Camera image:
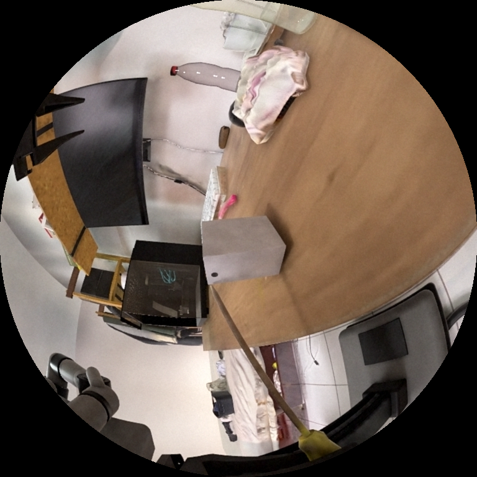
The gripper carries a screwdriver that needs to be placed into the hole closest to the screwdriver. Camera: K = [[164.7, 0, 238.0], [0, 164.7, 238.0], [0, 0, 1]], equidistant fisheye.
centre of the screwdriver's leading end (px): [211, 285]
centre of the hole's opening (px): [214, 274]
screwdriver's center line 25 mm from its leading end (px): [224, 311]
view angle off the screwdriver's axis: 55.2°
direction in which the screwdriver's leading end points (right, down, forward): [-0.47, -0.55, 0.69]
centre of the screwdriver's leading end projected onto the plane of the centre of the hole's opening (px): [211, 283]
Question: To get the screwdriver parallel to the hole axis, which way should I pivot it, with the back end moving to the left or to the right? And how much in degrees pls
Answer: 16.7° left
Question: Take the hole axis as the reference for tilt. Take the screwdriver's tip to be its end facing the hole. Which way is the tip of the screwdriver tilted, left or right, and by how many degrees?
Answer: Left, 16.7 degrees
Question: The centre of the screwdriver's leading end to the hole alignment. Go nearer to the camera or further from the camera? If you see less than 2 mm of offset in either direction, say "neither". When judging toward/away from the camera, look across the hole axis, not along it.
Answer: nearer
